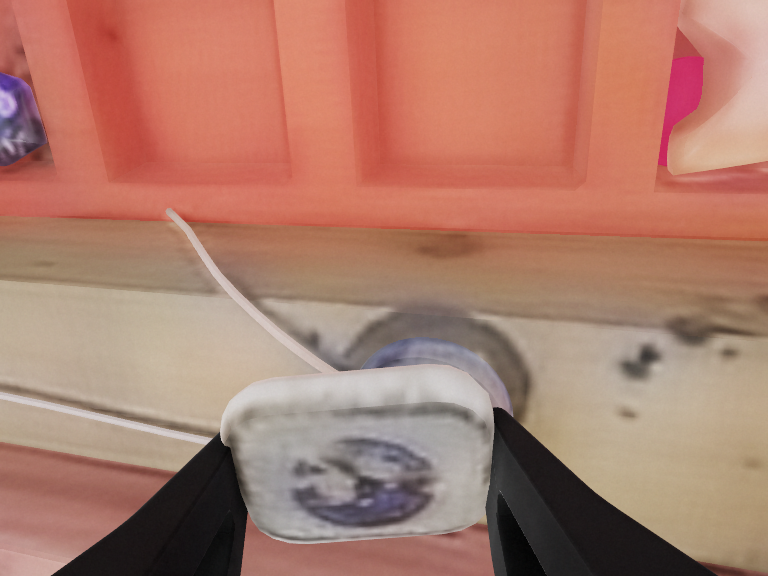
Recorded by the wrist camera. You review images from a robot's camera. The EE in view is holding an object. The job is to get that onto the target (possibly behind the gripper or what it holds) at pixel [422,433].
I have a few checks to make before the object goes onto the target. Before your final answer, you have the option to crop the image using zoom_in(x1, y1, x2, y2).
zoom_in(170, 180, 550, 560)
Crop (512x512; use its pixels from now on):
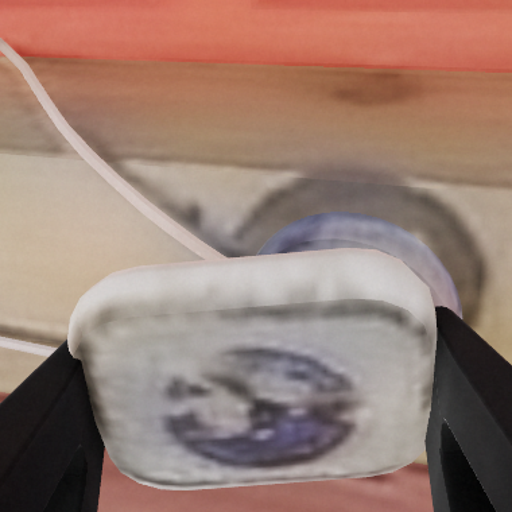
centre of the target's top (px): x=340, y=341
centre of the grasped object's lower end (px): x=261, y=344
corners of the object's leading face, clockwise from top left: x=73, y=264, x=416, y=234, x=419, y=411, x=134, y=433
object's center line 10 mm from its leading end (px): x=260, y=406
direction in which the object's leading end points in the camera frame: [-0.02, -0.60, 0.80]
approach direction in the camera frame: [0.23, -0.39, 0.89]
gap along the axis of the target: 12.9 mm
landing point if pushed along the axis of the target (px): x=283, y=292

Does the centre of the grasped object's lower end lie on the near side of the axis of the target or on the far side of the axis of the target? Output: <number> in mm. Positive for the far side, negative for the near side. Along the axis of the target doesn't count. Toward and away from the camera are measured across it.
-4.9

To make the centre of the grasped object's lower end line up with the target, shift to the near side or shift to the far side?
far side

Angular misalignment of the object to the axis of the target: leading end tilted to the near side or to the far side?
near side

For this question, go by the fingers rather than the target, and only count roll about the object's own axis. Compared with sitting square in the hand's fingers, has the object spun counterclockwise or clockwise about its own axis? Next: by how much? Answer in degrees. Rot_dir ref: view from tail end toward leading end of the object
counterclockwise, 6°

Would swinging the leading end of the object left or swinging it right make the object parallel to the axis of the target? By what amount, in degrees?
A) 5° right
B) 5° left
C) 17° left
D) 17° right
D

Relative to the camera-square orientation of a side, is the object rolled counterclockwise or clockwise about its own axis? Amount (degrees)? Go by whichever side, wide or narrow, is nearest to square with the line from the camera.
counterclockwise, 7°
